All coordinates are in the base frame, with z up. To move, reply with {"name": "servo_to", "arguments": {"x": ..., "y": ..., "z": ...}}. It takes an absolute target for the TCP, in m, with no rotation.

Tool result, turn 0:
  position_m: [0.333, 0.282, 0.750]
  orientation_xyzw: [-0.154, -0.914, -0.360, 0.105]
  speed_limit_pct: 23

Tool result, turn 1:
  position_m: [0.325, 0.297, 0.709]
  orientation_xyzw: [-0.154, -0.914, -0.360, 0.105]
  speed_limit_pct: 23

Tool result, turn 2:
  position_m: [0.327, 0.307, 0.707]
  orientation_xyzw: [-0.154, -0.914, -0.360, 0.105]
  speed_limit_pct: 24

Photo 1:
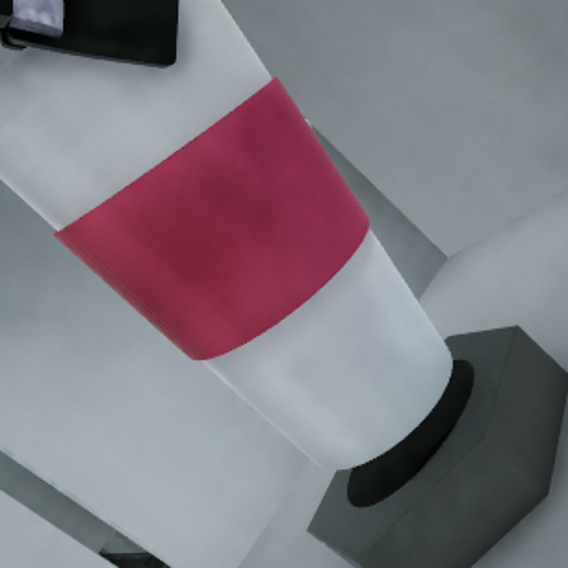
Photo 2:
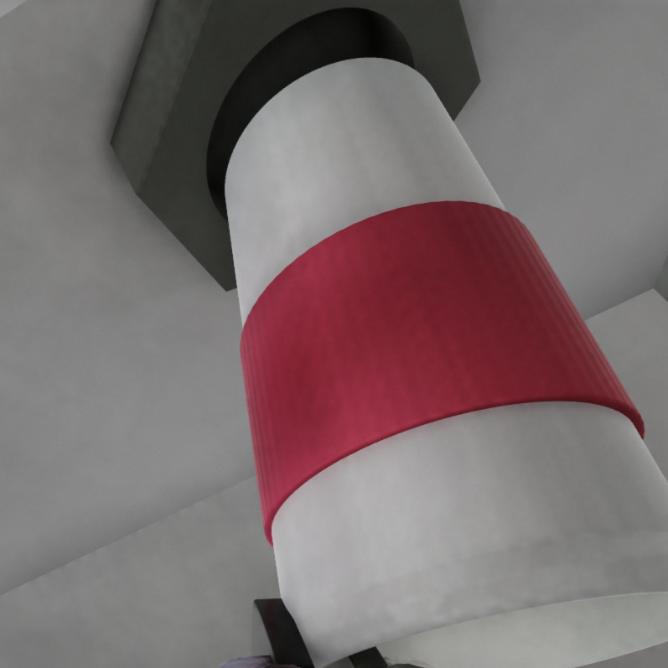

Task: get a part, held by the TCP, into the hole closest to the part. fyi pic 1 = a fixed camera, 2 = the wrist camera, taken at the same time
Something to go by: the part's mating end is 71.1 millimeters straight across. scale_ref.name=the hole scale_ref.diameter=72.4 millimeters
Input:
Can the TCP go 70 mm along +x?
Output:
{"name": "servo_to", "arguments": {"x": 0.397, "y": 0.307, "z": 0.707}}
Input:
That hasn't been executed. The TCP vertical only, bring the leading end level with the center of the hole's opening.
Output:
{"name": "servo_to", "arguments": {"x": 0.327, "y": 0.307, "z": 0.691}}
